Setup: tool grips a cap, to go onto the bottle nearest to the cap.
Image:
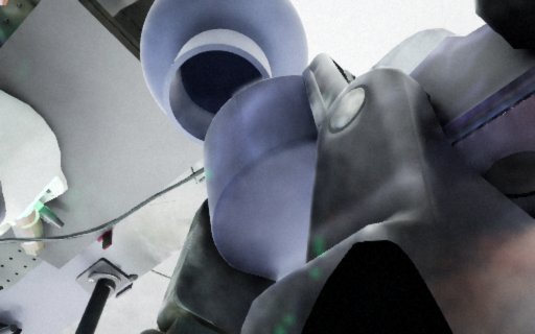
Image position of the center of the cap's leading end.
(282, 148)
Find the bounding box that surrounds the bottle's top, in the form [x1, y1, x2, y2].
[163, 43, 275, 149]
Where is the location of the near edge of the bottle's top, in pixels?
(216, 42)
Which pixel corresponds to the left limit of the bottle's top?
(162, 100)
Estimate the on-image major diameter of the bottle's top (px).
113 px
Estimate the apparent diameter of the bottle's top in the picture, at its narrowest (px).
104 px
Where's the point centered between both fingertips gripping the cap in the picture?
(284, 157)
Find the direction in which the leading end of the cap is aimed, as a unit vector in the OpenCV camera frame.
[-0.21, -0.60, 0.77]
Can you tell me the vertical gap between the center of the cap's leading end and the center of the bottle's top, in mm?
28.5 mm
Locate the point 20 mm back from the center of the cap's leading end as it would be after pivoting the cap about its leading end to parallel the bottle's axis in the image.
(290, 192)
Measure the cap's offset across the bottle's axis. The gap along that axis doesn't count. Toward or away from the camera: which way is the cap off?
Away from the camera
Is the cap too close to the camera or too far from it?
Too far
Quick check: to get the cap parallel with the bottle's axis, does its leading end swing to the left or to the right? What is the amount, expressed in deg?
right, 9°
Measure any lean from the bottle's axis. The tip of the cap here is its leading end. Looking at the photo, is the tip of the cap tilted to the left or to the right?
To the left.
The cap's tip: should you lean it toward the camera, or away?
away
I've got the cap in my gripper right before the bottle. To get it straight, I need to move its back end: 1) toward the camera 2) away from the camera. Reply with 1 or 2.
1
